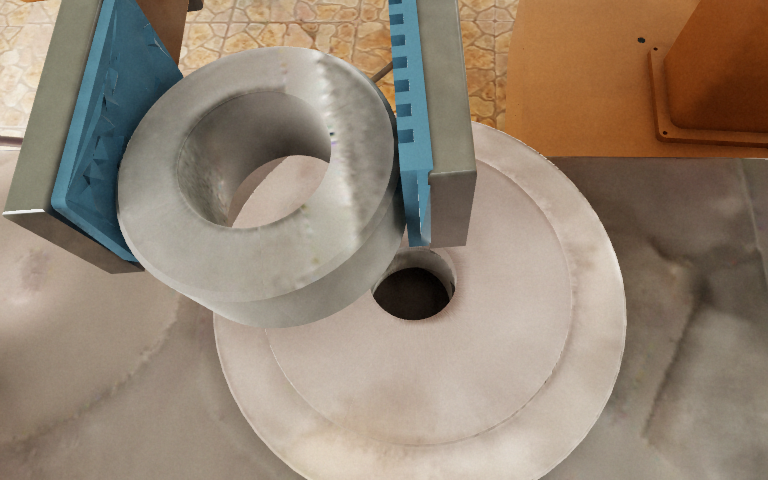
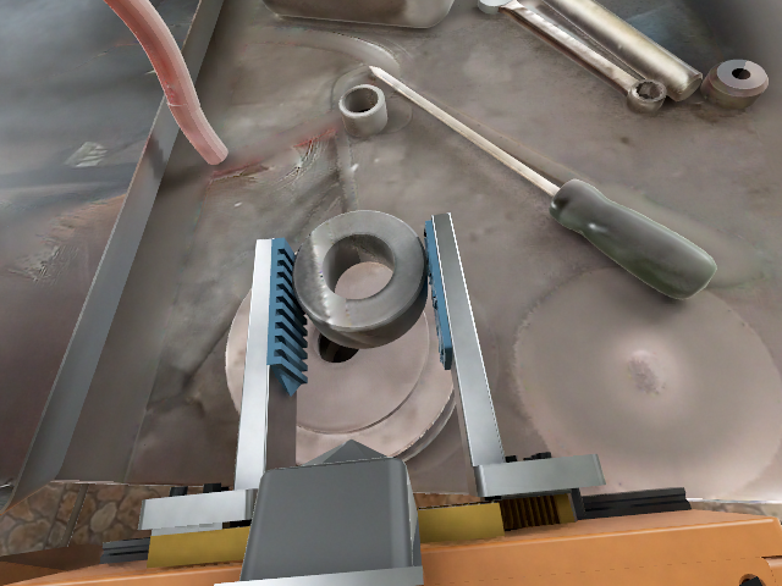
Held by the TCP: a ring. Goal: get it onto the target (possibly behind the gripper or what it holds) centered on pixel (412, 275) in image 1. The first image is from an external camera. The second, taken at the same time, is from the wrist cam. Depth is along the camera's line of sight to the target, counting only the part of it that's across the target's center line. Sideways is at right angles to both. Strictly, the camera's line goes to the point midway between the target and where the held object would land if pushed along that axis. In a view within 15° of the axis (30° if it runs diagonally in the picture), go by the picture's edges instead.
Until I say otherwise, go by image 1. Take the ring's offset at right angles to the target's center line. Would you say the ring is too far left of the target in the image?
Yes
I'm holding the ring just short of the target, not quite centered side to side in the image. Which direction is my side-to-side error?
Leftward.
